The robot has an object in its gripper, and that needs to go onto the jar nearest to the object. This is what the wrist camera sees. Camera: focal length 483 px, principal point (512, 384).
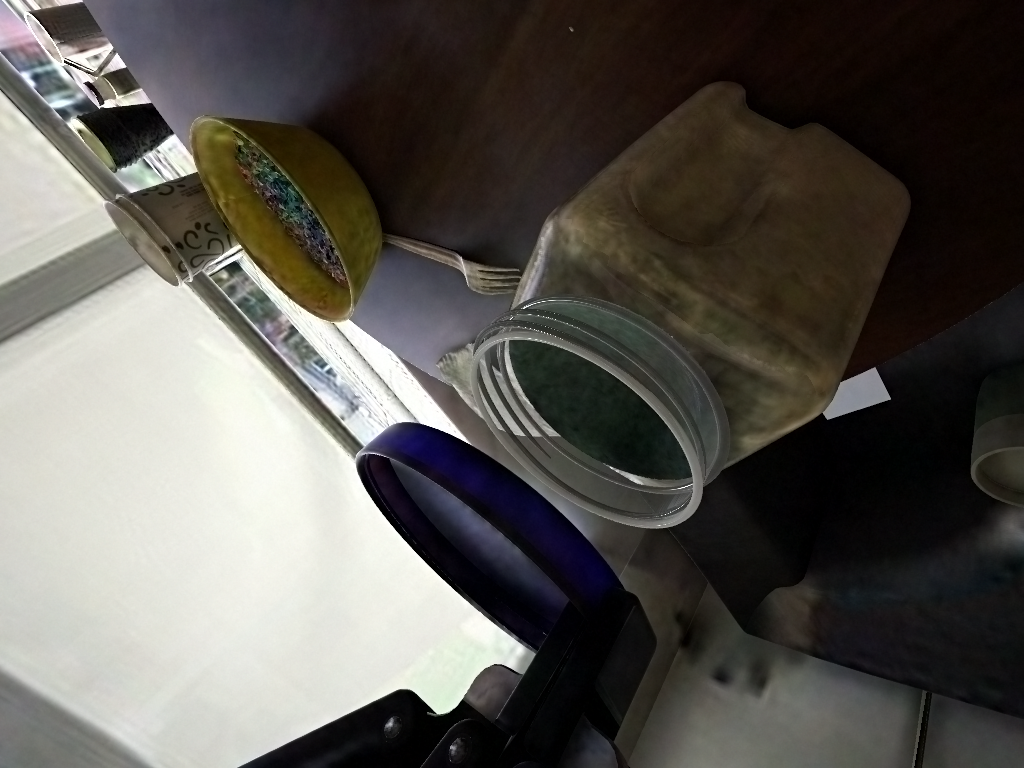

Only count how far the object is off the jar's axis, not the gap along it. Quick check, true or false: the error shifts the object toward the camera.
False
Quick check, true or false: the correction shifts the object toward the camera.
True
